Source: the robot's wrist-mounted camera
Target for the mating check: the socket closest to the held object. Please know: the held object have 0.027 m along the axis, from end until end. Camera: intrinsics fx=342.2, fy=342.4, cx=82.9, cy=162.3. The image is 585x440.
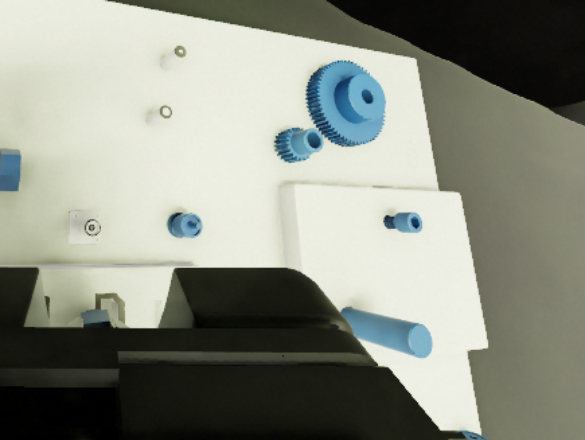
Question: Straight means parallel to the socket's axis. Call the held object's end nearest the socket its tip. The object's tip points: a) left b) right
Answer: b
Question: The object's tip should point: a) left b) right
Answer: a
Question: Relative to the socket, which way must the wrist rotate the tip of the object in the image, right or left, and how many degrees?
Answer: Left, 15 degrees
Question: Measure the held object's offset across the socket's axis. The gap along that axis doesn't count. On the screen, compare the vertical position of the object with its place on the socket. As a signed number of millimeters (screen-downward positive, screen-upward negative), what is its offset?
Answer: +3 mm
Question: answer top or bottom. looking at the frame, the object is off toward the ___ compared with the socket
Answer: bottom
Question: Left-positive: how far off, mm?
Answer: 9 mm
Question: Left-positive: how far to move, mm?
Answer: -9 mm
